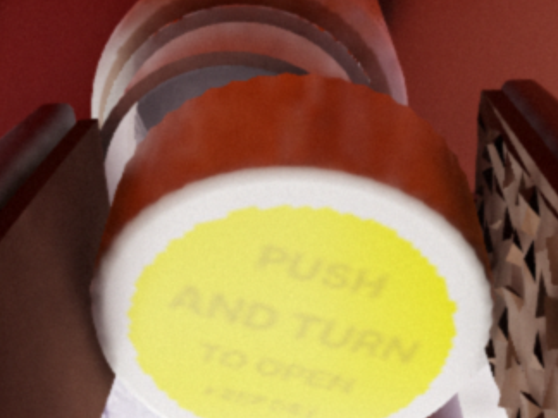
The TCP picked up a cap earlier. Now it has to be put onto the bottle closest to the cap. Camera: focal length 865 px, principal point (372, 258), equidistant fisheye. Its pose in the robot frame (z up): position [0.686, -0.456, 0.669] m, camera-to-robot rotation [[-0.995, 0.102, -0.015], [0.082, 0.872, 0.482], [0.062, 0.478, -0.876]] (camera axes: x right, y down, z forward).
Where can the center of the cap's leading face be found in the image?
(293, 234)
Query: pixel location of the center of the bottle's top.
(232, 192)
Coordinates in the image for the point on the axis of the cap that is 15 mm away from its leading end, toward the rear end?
(292, 337)
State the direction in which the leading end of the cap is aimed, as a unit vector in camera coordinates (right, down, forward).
[-0.06, -0.64, 0.76]
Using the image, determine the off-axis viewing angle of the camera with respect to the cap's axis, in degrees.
38.5°
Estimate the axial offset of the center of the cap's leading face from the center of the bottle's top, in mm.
3.8 mm
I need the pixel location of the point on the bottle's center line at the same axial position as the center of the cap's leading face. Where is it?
(229, 208)
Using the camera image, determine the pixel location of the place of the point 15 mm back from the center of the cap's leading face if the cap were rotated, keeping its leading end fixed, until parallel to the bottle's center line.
(290, 311)
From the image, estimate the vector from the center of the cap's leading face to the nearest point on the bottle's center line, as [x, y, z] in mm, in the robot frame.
[6.2, -3.7, 0.0]
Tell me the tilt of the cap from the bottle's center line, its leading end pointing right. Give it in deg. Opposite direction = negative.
-1.7
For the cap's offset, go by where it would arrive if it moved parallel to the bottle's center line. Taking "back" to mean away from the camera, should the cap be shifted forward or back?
forward
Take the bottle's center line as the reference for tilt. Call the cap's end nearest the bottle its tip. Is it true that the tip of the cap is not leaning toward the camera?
No
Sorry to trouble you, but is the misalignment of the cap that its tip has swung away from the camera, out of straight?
No
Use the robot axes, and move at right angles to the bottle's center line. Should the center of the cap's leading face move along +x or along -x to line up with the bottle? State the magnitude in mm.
+x, 6.2 mm
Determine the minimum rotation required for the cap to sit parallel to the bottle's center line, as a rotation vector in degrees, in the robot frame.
[11, -1, 0]
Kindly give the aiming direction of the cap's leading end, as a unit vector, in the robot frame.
[-0.02, -0.20, -0.98]
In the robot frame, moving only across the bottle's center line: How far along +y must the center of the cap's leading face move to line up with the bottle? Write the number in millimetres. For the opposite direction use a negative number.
-3.7
